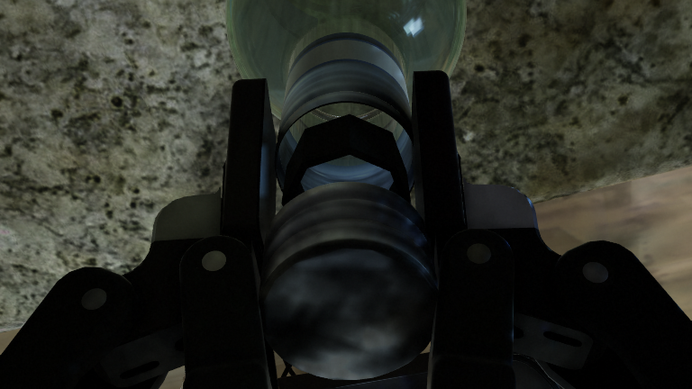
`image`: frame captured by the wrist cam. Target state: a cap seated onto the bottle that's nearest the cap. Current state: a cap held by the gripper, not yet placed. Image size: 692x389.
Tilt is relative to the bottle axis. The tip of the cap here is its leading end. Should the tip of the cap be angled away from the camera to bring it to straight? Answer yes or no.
yes

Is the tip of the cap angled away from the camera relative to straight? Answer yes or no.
no
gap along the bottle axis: 9.8 mm
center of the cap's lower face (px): (347, 248)
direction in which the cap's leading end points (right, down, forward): [-0.02, -0.55, 0.83]
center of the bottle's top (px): (346, 206)
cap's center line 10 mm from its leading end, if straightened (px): (347, 281)
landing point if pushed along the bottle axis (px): (347, 220)

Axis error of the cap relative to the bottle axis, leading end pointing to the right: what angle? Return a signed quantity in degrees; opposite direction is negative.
-1
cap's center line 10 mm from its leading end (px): (348, 284)

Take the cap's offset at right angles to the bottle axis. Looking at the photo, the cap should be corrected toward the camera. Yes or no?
Yes

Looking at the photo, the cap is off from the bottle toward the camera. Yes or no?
No
